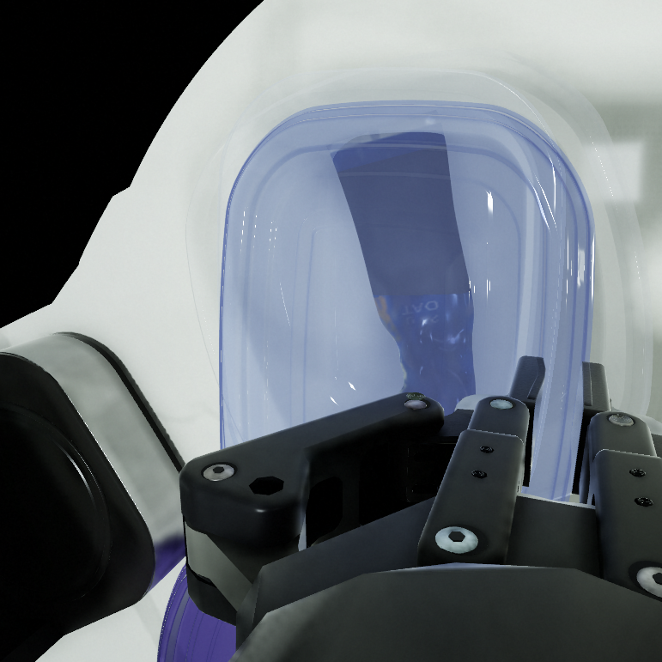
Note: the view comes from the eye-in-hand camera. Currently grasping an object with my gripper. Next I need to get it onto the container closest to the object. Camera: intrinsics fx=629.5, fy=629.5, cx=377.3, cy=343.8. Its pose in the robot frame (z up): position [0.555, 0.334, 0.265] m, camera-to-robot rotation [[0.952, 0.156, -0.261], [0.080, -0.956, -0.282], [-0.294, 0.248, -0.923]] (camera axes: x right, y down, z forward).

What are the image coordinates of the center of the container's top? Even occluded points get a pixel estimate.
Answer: (371, 319)
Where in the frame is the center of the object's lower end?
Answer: (384, 370)
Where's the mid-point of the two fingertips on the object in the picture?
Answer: (558, 392)
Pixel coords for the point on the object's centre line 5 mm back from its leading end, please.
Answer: (378, 374)
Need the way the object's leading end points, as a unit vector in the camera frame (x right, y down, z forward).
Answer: [0.34, -0.17, 0.92]
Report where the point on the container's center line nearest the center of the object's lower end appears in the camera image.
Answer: (363, 325)
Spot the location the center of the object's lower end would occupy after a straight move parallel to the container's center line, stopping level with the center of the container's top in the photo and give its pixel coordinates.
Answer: (391, 363)
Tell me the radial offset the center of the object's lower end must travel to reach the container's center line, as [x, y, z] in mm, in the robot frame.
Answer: [-8.1, 13.6, 0.0]
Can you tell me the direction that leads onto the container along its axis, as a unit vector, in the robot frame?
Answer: [0.00, 0.00, -1.00]
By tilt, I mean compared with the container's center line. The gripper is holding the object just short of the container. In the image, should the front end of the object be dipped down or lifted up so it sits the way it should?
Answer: up
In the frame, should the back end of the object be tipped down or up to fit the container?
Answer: down
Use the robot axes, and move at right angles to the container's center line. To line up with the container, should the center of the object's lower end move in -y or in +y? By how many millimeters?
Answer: +y, 13.6 mm
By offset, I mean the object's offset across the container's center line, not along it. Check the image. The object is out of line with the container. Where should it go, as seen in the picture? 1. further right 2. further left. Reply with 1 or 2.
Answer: 2
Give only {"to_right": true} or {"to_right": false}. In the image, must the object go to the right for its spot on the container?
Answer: {"to_right": false}
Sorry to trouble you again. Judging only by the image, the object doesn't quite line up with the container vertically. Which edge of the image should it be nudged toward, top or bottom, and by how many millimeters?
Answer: Top, 14.2 mm
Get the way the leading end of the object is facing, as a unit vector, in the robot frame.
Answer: [0.06, -0.07, -1.00]
